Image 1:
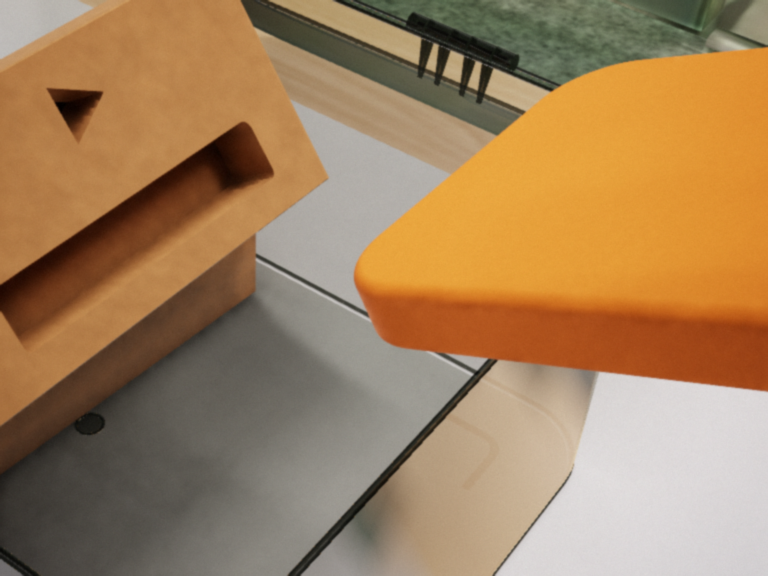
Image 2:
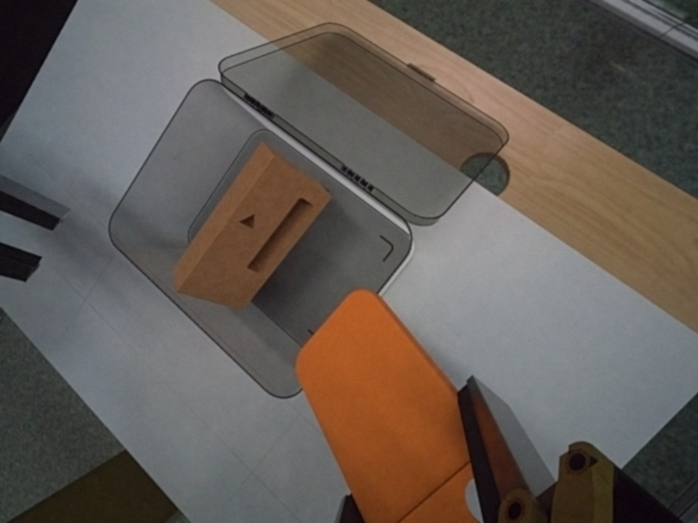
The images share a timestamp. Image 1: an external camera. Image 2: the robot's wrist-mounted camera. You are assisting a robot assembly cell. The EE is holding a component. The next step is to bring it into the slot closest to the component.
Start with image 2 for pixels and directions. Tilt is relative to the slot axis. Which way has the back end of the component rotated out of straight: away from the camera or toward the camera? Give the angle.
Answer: Away from the camera, 4.3°
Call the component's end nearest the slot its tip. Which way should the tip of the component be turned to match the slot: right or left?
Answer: Right
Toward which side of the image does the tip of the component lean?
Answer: Left
